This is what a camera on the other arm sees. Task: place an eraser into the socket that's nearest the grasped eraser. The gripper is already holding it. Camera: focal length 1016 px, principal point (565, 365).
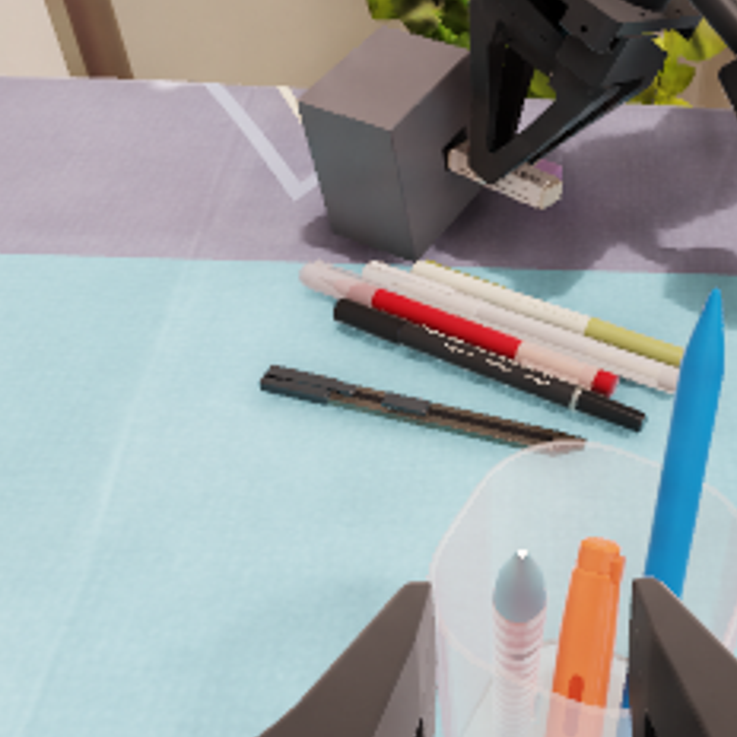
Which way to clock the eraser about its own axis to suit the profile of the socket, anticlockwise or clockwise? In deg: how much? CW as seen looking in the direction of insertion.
Can't tell exactly from this view: somewhere between 2° anticlockwise and 43° anticlockwise. I'd look again from closer, or from another side.
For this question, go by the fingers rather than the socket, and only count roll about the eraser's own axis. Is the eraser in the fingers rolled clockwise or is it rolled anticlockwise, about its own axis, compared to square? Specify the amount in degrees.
Hard to tell from this view: somewhere between 1° clockwise and 40° anticlockwise. I'd look again from closer, or from another side.
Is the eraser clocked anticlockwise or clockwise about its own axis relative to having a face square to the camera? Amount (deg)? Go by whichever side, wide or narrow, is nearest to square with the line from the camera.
Can't tell exactly from this view: probably between 3° clockwise and 38° anticlockwise. I'd look again from closer, or from another side.
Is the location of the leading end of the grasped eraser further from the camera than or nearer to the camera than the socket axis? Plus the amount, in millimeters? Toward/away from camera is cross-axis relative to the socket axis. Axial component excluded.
Can't tell exactly from this view: probably between 3.0 mm nearer and 10.0 mm further. I'd look again from closer, or from another side.
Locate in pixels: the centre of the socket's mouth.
(455, 148)
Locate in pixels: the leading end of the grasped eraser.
(457, 153)
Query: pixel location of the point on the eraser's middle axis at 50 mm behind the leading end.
(551, 194)
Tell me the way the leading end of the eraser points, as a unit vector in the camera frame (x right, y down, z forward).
[-0.86, -0.42, 0.29]
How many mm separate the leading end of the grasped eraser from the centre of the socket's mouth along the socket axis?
1.5 mm
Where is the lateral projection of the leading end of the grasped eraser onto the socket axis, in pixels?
(458, 149)
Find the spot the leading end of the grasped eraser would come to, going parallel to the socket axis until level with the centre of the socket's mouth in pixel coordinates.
(454, 152)
